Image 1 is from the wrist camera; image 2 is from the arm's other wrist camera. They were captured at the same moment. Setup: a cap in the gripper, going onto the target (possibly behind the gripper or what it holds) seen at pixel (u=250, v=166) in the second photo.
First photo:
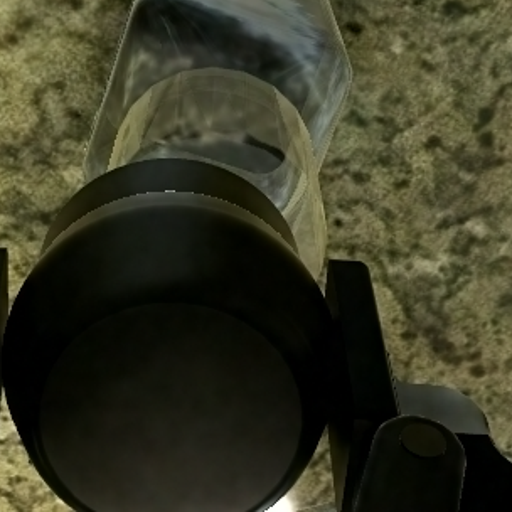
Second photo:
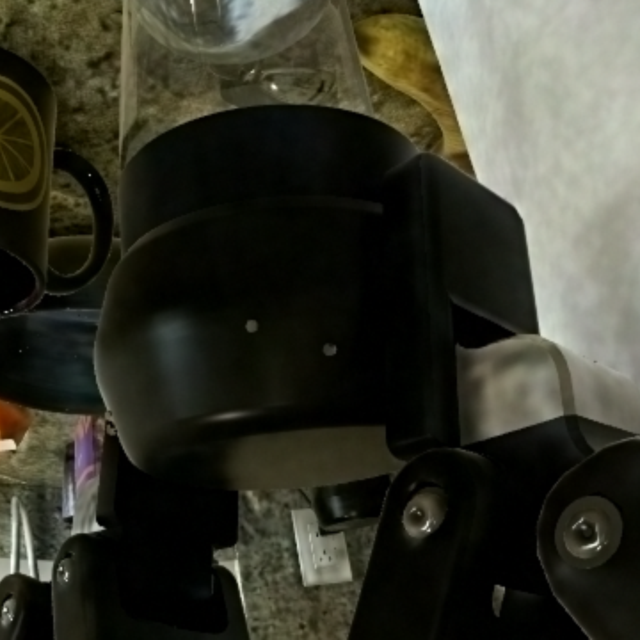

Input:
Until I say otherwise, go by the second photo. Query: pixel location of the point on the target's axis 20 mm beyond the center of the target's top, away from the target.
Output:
[263, 269]
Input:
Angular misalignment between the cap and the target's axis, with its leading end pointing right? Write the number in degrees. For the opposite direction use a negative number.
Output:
2
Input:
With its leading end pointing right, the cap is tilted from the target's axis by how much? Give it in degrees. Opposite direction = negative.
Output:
2
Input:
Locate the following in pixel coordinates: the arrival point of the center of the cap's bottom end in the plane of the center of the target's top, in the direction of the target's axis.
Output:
[265, 140]
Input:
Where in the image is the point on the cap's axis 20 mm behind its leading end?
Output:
[284, 313]
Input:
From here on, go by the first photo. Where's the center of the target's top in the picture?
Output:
[209, 242]
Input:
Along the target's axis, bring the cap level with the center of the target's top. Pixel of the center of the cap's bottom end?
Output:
[172, 252]
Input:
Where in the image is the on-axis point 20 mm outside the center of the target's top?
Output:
[207, 293]
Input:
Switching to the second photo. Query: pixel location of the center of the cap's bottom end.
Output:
[273, 195]
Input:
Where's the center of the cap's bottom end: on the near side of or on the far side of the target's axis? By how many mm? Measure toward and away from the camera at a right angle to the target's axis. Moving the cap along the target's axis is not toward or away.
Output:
7 mm to the near side
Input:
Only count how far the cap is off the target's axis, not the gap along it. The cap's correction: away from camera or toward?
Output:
Away from the camera.
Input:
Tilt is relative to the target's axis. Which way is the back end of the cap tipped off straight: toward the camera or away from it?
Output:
The back end is tipped away from the camera.
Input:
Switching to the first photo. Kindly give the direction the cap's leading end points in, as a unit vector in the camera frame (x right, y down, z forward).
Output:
[0.00, -0.27, 0.96]
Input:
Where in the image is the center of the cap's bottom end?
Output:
[169, 279]
